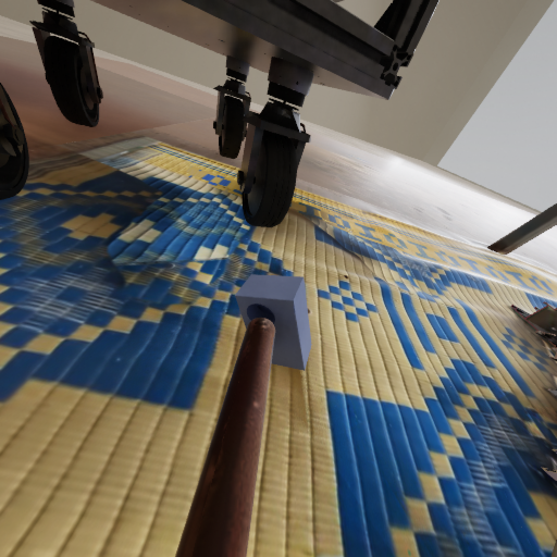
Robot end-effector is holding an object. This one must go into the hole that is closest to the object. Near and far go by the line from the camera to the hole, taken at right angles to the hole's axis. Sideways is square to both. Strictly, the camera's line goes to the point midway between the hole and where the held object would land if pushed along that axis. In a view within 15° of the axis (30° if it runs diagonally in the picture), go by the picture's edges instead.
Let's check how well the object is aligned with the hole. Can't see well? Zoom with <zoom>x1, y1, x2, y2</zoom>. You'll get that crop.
<zoom>150, 270, 300, 420</zoom>
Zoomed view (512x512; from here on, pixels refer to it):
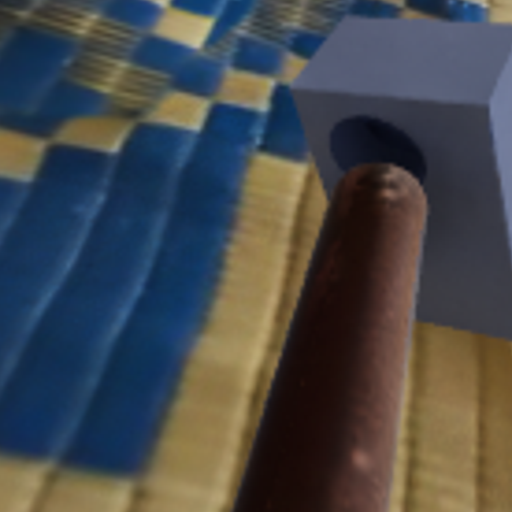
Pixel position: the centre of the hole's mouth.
(376, 157)
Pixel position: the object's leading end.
(380, 197)
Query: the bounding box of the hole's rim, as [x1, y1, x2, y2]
[328, 115, 426, 195]
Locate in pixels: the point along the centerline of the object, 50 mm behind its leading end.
(336, 397)
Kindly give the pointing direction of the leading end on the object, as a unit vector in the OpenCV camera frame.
[0.08, -0.45, 0.89]
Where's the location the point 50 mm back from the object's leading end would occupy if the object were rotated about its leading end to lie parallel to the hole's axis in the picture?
(267, 406)
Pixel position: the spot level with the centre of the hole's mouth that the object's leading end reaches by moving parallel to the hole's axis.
(395, 169)
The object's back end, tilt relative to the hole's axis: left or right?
right
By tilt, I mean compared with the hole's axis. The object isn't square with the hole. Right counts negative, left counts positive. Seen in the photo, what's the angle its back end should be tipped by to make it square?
10°
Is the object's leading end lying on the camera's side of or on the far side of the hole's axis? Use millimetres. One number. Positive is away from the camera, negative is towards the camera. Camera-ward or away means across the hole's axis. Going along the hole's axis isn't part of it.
1
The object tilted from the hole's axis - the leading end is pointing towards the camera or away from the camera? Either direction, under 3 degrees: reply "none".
away
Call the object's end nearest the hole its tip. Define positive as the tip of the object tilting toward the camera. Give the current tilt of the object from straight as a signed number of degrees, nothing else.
-13
